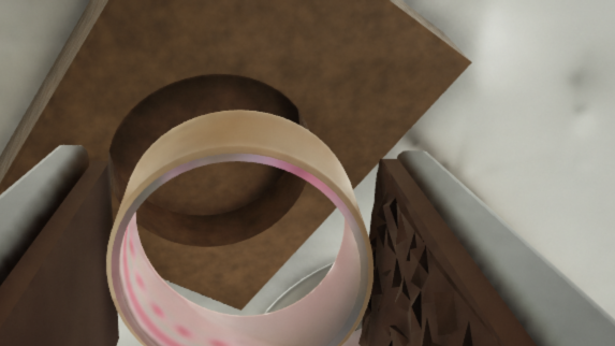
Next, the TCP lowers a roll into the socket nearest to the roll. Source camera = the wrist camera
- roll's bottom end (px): (238, 225)
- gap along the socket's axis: 30 mm
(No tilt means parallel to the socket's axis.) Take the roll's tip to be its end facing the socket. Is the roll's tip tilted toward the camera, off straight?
No.
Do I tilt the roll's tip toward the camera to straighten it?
Yes.
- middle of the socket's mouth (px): (211, 169)
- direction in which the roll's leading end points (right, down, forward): [0.04, -0.39, 0.92]
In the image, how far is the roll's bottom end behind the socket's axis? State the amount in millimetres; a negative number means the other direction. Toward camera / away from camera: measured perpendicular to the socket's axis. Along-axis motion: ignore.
-11
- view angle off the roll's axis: 23°
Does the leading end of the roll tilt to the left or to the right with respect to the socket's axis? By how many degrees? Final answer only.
right, 7°
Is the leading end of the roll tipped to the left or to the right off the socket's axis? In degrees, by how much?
right, 7°
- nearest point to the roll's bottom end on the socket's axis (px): (237, 282)
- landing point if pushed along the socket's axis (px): (210, 116)
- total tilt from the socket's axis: 19°
